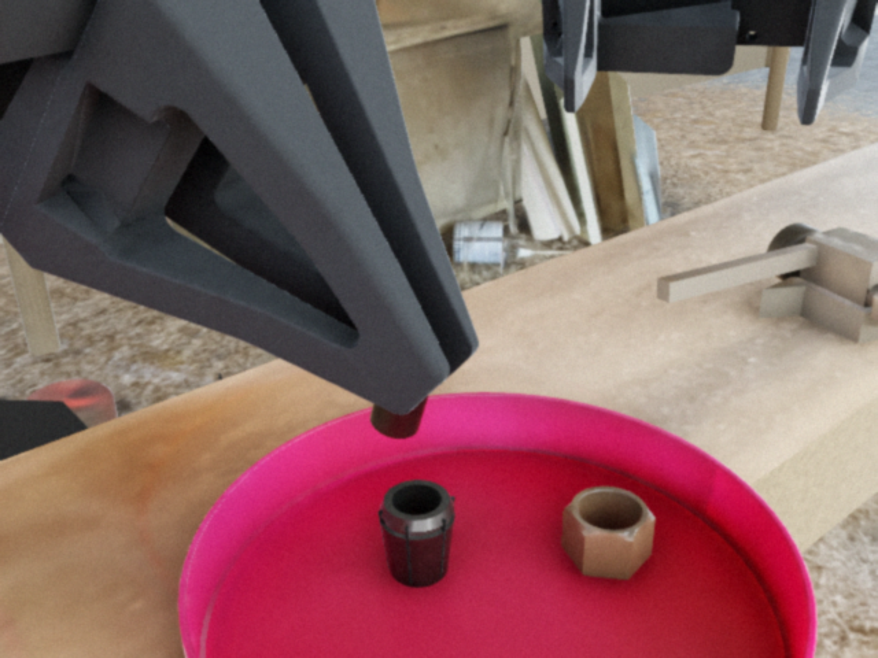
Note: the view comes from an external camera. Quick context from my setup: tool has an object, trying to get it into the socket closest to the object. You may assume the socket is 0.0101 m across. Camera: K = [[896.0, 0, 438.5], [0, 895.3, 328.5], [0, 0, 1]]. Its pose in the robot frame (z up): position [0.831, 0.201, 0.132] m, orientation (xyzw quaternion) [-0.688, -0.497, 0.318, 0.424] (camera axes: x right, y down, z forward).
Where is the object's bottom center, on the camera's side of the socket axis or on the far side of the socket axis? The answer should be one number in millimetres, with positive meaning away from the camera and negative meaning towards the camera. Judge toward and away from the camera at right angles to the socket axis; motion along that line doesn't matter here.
-3.7

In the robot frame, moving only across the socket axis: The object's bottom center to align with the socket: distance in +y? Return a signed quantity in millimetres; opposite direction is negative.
4.6
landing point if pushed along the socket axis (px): x=398, y=511
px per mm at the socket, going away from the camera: 3.0

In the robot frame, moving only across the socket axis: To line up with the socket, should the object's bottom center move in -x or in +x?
-x
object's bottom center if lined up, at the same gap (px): x=413, y=412
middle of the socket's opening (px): x=416, y=499

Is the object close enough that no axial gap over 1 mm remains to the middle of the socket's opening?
no

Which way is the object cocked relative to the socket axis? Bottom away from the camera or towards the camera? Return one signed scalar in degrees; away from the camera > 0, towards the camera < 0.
10

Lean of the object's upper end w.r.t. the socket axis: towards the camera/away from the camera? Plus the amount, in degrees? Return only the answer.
10 degrees towards
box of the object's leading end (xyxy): [369, 406, 418, 440]

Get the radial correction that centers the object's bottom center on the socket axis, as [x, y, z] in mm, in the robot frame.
[-2.6, 4.6, 0.0]

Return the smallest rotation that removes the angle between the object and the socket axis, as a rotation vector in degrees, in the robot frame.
[11, -12, 0]
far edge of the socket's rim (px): x=415, y=484

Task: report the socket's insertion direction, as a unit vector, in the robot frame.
[0.00, 0.00, -1.00]
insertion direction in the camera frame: [0.02, 0.90, 0.44]
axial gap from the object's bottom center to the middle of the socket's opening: 20.9 mm

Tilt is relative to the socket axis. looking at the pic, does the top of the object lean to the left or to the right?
right
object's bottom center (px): x=394, y=423
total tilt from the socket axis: 17 degrees
